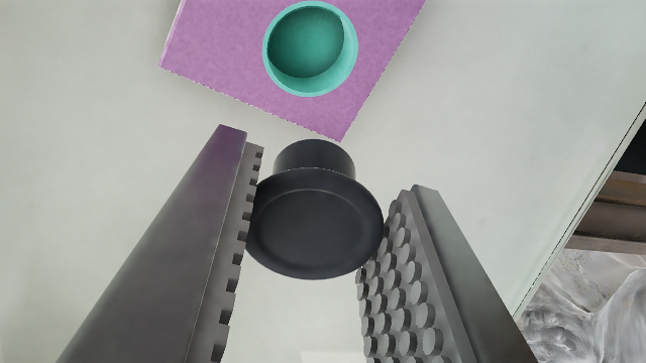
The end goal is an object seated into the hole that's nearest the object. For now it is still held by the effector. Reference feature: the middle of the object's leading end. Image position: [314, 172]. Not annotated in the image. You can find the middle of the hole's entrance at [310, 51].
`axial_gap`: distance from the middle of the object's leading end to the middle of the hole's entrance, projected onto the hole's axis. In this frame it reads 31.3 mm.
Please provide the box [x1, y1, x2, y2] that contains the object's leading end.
[272, 137, 355, 204]

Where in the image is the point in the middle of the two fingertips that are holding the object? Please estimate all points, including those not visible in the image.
[311, 225]

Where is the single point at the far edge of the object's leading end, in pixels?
[327, 202]

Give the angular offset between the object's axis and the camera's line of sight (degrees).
37°

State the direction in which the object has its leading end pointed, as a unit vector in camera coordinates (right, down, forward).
[0.02, -0.62, 0.79]

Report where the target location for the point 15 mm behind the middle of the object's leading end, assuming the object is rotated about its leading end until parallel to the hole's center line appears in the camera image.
[328, 218]

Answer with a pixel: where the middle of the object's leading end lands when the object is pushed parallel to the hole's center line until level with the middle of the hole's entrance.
[293, 108]

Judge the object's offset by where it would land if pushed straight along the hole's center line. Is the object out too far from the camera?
Yes

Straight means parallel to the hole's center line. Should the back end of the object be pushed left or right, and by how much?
Right, 13°

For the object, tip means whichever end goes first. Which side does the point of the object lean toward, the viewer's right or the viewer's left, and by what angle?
The viewer's right, 13°

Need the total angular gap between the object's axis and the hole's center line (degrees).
13°
